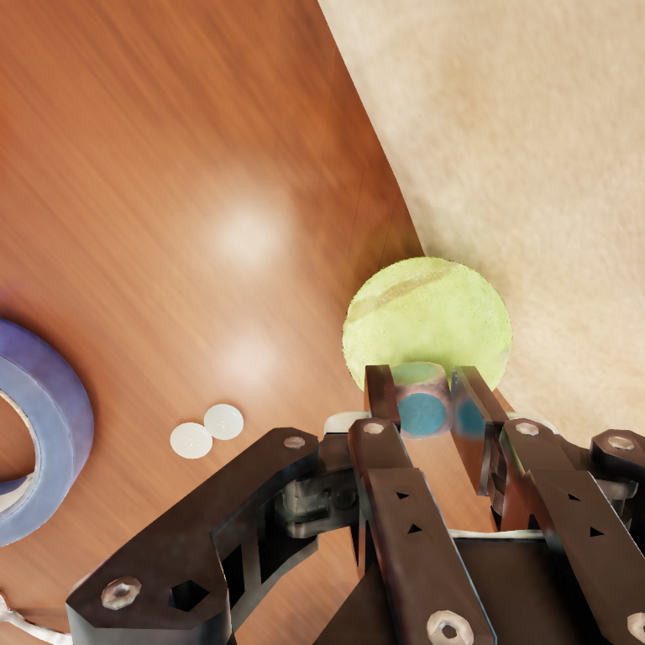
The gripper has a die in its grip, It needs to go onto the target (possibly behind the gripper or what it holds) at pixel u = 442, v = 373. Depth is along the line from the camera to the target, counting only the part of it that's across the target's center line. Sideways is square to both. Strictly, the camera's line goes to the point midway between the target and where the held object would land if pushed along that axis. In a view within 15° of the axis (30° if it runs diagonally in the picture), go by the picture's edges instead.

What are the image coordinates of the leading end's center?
(413, 386)
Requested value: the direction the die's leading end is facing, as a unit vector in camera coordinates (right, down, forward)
[0.02, -0.25, 0.97]
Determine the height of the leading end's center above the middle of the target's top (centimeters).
0.12
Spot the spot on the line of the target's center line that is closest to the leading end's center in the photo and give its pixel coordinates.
(443, 374)
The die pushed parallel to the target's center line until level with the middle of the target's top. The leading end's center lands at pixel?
(412, 385)
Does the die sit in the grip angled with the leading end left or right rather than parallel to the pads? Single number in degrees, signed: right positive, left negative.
1
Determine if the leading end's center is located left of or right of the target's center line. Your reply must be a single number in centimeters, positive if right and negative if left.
-1.09
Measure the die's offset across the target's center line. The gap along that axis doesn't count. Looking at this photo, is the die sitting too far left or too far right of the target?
It's sitting too far left.
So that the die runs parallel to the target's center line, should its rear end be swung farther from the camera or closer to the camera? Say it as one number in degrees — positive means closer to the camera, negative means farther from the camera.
-6
